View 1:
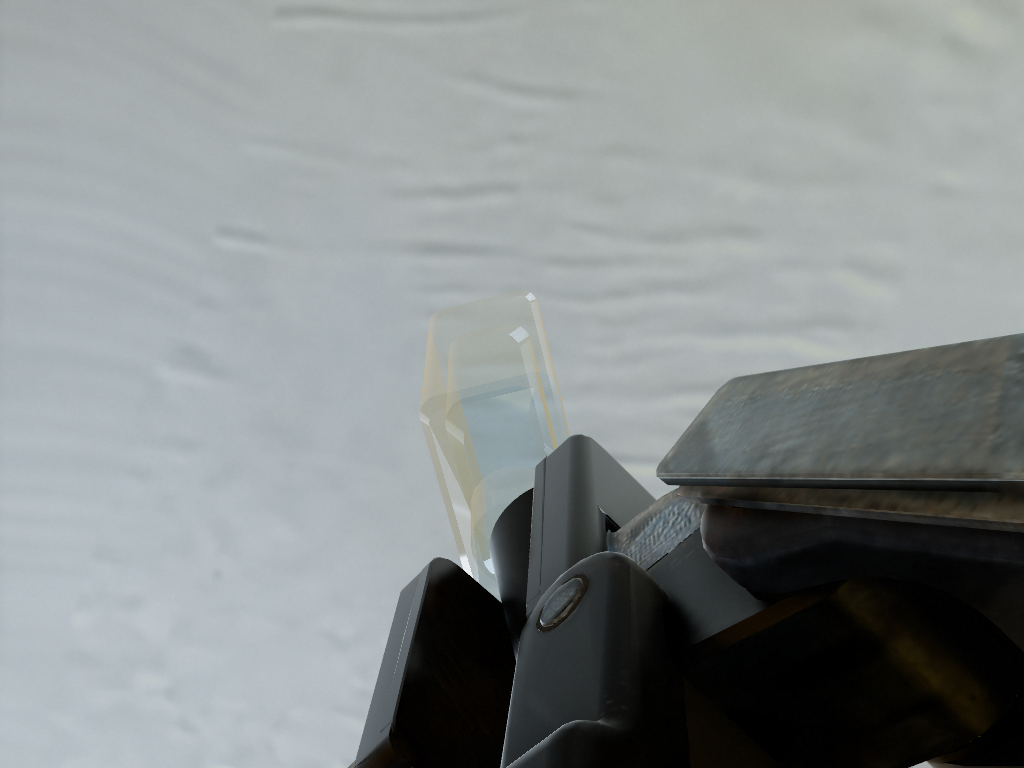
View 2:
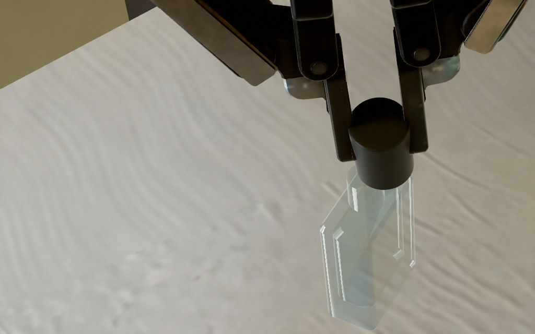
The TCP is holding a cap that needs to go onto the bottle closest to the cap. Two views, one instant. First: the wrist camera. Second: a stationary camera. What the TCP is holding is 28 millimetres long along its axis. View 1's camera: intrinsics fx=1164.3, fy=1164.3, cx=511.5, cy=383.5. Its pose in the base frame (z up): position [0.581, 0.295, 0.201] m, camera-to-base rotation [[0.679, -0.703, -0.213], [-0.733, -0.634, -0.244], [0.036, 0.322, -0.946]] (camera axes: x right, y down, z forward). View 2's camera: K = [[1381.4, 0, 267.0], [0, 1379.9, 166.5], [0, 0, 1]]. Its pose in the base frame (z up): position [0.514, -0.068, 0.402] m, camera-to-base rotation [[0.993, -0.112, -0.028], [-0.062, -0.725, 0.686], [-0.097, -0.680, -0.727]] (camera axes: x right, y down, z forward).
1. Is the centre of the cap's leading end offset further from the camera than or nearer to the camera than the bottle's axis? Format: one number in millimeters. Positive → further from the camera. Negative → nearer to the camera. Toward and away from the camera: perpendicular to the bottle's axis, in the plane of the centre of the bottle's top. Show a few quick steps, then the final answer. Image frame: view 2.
View 2: leading end at (384, 163), bottle at (365, 176)
View 1: leading end at (565, 539), bottle at (517, 543)
Let g be the gap along the axis, d the offset away from view 2's camera, and s the offset to the right in view 2
s ≈ 6.7 mm
In view 2 it looks 3.7 mm out along the axis: 0.68 g + 0.74 d - 0.01 s = 3.7
In view 1 it looks 0.0 mm out along the axis: 0.45 g - 0.7 d - 0.55 s = 0.0
Solving: g = 6.6 mm, d = -1.0 mm
=> -1.0

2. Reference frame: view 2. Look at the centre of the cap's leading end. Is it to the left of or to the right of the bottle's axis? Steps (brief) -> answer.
Leading end at (384, 163), bottle at (365, 176)
Gap along the axis ≈ 6.7 mm
Pushed straight on, it lands at (385, 177)
Its miss has a component of 20.3 px to the right
Scale that way ≈ 3.01 px/mm
Offset = 20.3 / 3.01 = 6.7 mm
=> right

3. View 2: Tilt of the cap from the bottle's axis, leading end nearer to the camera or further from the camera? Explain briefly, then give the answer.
If it were straight, the cap would be seen about 43° from end-on
It's seen about 28° from end-on
Its rear end leans 43 - 28 = 15° nearer to the camera, so its leading end points further from the camera
=> further

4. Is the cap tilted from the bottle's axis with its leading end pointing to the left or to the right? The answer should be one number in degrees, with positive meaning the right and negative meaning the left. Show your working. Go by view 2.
Leading end at (384, 163)
20 mm back along its center line: (380, 134)
If it were straight, that would be at (382, 121)
The difference has a component of 3.3 px to the left
At about 3.16 px/mm, that's 3.3 / 3.16 = 1.0 mm
Its rear end leans asin(1.0 / 20) = 3° that way, so its leading end points to the right
=> 3
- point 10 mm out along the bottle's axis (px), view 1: (521, 579)
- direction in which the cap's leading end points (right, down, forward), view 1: [-0.17, -0.52, 0.84]
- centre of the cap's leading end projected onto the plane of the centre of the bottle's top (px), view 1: (560, 516)
